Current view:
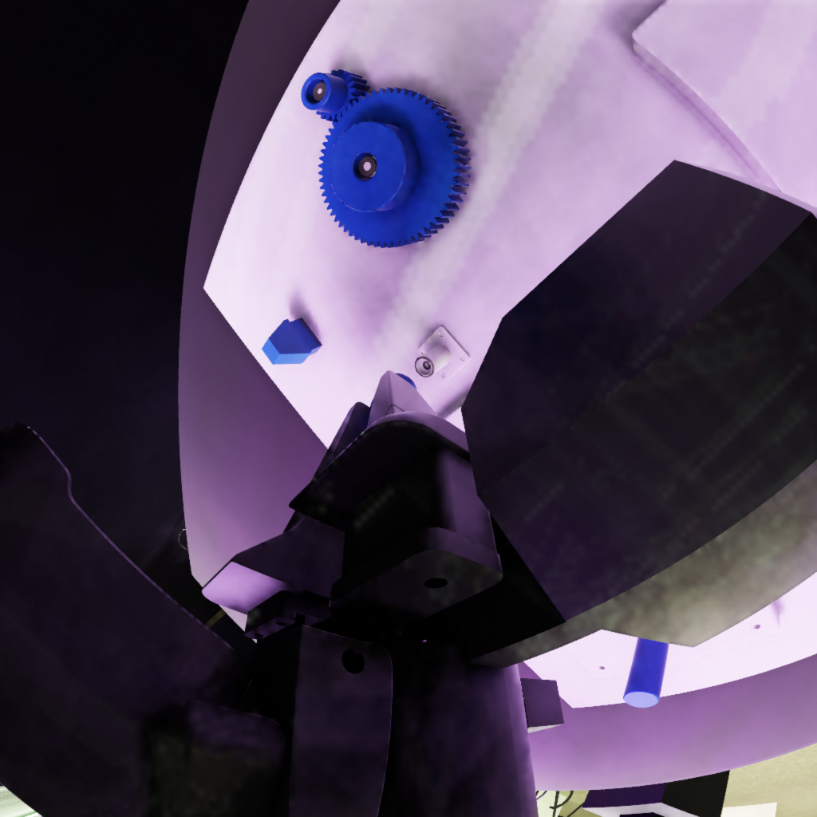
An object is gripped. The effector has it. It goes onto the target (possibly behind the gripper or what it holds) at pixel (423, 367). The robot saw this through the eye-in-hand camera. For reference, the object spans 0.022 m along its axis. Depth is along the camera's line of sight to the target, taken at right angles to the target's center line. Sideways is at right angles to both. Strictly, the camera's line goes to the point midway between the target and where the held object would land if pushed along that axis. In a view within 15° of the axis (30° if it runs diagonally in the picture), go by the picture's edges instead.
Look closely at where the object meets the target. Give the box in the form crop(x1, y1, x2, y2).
crop(360, 330, 460, 430)
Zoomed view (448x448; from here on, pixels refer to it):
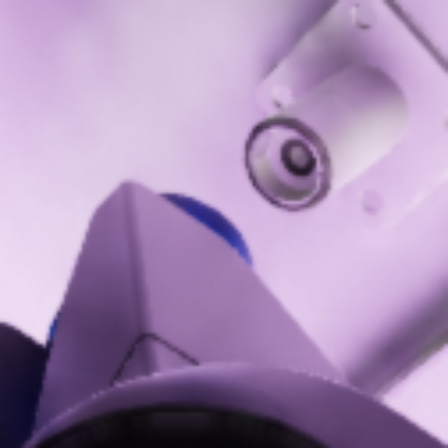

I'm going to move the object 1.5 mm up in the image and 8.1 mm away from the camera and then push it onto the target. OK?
No. That move goes the wrong way. Swing the object's tail end 14.9° up in the image and 17.1° away from the camera, pivoting on its leading end. Move the object 1.5 mm up in the image and 8.1 mm toward the camera. Then slide it straight on.
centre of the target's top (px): (285, 166)
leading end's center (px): (168, 270)
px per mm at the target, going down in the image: 12.1
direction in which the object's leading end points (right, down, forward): [0.15, -0.48, 0.86]
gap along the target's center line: 10.4 mm
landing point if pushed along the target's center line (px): (233, 224)
